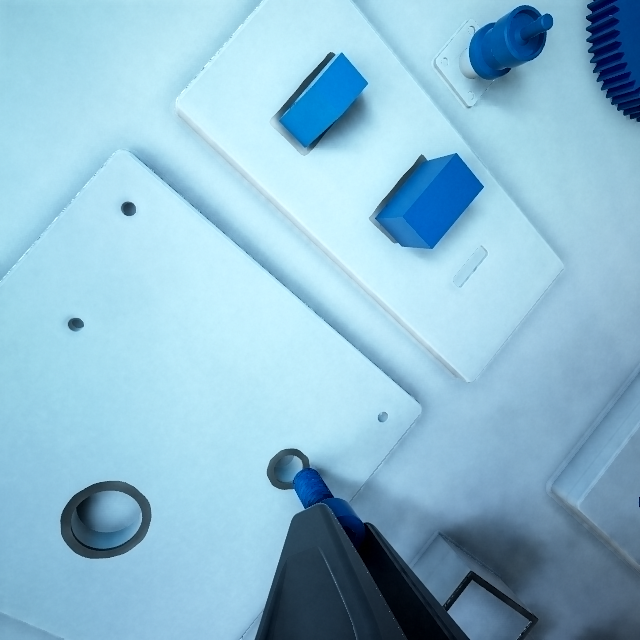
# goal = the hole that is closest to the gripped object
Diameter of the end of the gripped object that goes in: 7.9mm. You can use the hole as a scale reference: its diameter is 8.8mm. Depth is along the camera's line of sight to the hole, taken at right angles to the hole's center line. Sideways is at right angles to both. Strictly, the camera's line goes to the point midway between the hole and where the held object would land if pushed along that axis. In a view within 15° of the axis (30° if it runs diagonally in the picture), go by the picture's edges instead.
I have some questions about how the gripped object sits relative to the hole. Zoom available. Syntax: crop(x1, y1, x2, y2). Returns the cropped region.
crop(240, 420, 340, 520)
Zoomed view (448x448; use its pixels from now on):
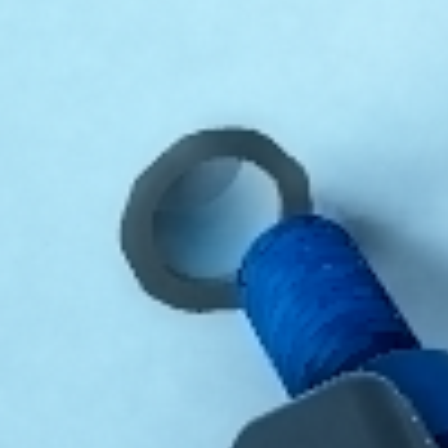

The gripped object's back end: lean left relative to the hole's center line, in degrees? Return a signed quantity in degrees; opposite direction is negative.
-1

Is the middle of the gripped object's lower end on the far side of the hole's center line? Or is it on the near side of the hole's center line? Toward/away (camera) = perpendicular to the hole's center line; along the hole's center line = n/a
far side
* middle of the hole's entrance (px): [217, 221]
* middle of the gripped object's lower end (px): [295, 269]
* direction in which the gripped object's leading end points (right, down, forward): [-0.32, -0.17, 0.93]
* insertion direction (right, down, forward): [-0.30, -0.18, 0.94]
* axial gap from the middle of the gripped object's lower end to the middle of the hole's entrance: 4.8 mm
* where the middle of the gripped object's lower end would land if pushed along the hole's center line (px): [275, 232]
